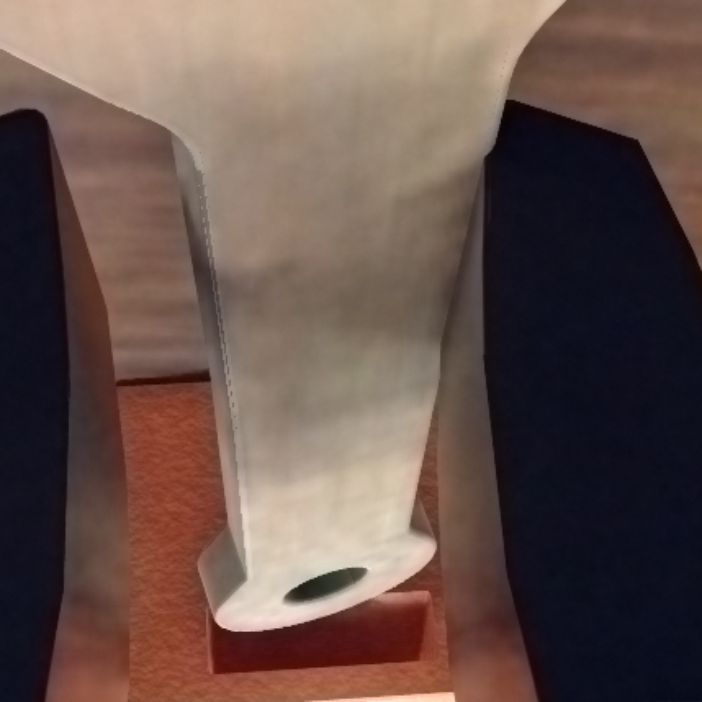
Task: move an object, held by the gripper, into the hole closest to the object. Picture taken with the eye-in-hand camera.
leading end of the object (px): x=316, y=589
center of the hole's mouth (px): x=321, y=631
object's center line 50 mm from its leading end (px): x=322, y=423
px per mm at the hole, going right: 8.3
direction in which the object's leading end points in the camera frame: [-0.01, 0.33, 0.94]
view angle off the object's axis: 16°
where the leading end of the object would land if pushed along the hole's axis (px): x=315, y=618
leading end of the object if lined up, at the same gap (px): x=323, y=602
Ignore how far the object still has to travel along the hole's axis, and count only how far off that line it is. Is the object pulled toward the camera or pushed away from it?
pushed
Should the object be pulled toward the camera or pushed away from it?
pulled
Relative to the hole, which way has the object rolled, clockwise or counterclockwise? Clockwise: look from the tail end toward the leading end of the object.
counterclockwise
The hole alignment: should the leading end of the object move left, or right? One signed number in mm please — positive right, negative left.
0.9
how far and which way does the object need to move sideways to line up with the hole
0.9 mm right
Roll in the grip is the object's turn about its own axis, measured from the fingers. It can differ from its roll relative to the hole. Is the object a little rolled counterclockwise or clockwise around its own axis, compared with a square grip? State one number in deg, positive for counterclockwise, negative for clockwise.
17
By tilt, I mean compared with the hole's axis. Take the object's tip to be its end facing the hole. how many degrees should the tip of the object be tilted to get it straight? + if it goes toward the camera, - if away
+12°
